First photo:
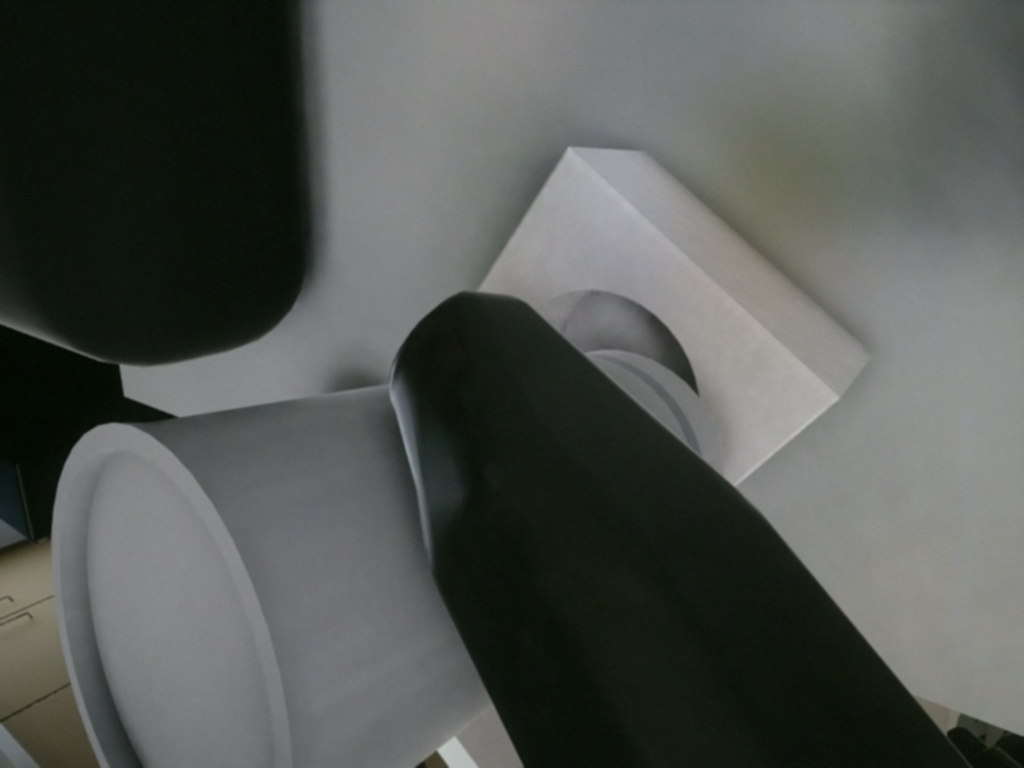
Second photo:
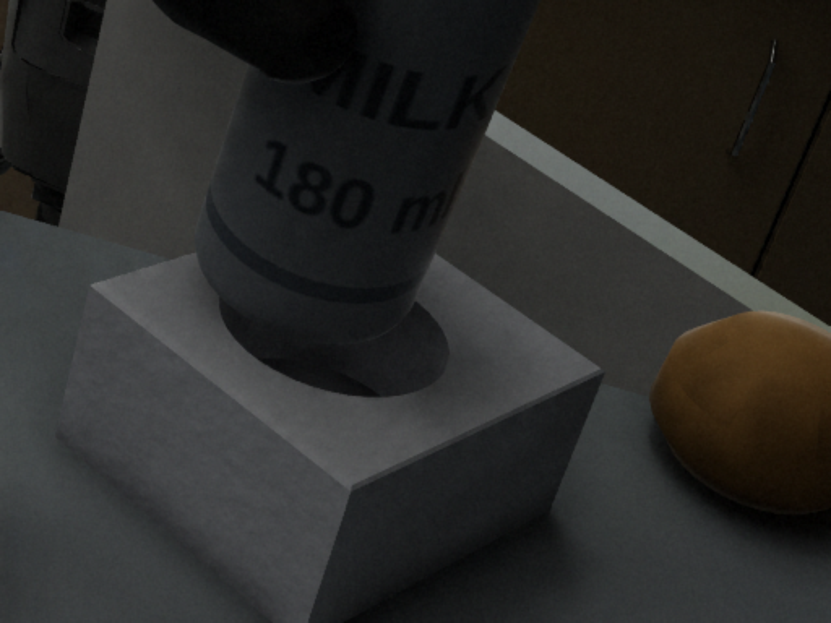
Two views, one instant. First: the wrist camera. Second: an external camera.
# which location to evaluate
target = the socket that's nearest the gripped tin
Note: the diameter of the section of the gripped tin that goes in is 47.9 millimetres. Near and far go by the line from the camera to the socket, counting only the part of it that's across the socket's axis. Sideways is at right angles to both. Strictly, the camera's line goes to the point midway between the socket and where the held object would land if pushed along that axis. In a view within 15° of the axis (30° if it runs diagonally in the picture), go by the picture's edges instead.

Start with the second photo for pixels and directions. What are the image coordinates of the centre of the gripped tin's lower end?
(303, 269)

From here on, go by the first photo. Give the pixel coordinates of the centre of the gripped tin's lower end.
(620, 459)

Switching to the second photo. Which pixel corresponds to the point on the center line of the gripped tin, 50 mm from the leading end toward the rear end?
(375, 74)

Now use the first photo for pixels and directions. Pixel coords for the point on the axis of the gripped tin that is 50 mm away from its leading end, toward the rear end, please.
(469, 523)

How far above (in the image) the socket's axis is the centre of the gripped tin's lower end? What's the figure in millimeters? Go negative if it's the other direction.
-14.4

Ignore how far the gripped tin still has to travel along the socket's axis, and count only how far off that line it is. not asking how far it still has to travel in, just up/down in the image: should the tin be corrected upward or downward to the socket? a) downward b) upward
b

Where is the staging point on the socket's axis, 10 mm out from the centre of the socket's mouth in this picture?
(571, 410)

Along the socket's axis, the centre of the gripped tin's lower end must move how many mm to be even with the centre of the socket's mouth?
4.4 mm

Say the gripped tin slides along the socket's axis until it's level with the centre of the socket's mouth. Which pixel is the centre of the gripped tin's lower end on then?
(629, 452)

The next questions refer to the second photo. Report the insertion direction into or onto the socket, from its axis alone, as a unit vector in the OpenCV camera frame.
[-0.27, 0.82, 0.50]

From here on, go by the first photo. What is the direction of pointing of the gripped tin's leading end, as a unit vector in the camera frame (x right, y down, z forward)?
[0.61, -0.12, 0.79]

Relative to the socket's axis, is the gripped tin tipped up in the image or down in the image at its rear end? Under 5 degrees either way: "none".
up

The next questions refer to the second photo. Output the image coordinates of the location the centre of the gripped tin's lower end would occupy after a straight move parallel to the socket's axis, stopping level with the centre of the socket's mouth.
(298, 286)

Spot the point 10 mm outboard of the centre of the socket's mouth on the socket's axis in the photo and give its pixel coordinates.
(348, 285)

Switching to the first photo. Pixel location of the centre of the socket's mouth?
(594, 398)

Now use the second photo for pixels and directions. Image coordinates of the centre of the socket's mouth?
(335, 325)

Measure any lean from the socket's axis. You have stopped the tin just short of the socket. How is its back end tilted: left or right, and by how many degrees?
Right, 3°

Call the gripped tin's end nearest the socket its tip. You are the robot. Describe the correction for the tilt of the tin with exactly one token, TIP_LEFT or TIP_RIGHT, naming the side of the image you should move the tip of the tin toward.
TIP_RIGHT
